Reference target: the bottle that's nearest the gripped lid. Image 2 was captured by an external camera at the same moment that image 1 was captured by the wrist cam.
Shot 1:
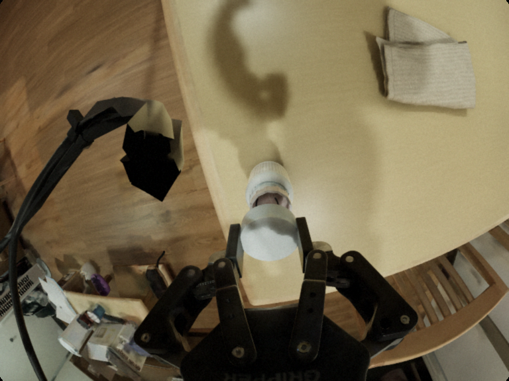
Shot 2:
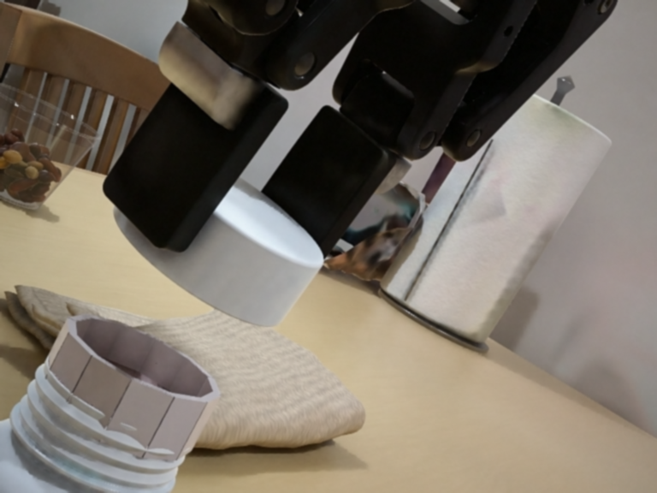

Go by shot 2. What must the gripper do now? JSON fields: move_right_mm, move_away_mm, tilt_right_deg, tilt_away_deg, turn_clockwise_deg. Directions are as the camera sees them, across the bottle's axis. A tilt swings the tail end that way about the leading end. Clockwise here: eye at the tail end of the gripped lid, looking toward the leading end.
{"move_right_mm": -1.1, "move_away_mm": 3.5, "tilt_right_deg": -7, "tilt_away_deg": 6, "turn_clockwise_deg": 0}
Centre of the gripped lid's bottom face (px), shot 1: [269, 227]
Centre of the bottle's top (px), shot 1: [271, 210]
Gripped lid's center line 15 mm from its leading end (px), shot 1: [269, 239]
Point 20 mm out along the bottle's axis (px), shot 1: [271, 220]
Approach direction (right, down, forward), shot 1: [0.05, -0.33, 0.94]
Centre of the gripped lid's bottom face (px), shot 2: [199, 263]
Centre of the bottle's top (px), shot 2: [144, 355]
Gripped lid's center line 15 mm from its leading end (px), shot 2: [238, 208]
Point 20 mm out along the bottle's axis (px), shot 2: [185, 278]
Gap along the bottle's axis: 25 mm
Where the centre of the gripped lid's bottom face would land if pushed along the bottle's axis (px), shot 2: [147, 362]
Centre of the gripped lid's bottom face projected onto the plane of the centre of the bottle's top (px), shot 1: [268, 213]
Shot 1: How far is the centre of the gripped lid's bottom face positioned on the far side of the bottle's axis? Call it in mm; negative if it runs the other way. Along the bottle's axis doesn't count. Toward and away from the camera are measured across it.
3
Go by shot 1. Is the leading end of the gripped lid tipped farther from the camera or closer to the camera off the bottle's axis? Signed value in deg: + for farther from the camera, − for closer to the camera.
-9
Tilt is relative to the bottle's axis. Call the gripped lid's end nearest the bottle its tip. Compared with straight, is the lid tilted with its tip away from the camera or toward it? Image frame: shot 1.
It's tilted with its tip toward the camera.
